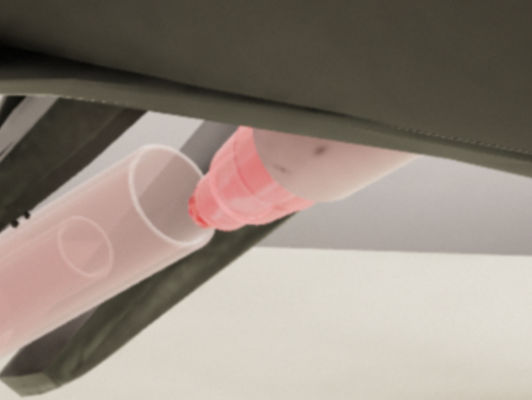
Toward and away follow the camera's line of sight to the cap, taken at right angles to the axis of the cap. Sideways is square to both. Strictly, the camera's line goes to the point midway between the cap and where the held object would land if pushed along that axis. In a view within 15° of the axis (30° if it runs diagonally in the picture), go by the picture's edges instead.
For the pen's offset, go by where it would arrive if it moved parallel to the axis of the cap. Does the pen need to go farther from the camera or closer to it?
Farther from the camera, by 7.7 mm.
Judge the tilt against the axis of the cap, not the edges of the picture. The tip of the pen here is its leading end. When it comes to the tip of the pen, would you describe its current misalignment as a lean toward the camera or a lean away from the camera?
Away
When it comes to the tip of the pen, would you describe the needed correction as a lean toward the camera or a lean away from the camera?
Toward
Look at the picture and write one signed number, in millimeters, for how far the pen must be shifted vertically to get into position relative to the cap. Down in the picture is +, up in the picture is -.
-2.9 mm
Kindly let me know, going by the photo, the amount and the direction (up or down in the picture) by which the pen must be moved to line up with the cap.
Up, 2.9 mm
